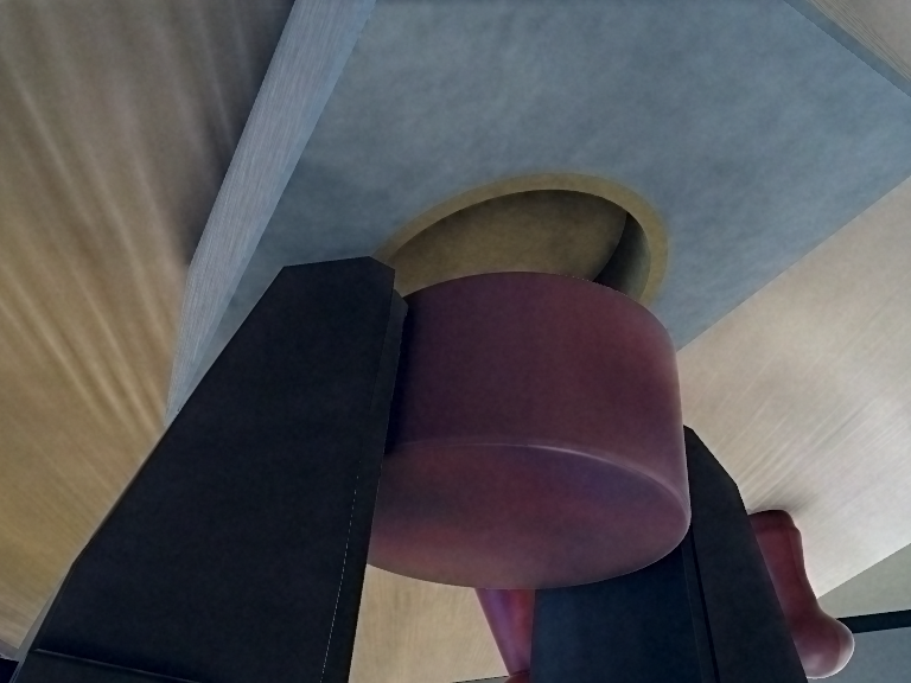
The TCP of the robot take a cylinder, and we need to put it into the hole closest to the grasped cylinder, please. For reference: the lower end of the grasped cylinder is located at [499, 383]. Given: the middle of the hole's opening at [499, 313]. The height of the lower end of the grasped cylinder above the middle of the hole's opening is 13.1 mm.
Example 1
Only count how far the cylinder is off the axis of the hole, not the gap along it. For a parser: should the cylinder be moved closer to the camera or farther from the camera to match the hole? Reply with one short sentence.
It should be moved farther from the camera.
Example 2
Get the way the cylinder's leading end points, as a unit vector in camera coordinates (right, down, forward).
[0.12, -0.80, 0.59]
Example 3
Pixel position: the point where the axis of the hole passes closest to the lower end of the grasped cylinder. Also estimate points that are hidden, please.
[516, 399]
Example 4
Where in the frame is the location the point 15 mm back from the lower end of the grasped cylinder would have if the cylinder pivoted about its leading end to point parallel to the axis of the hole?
[524, 508]
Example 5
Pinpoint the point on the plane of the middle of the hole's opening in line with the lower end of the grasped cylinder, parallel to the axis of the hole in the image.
[482, 295]
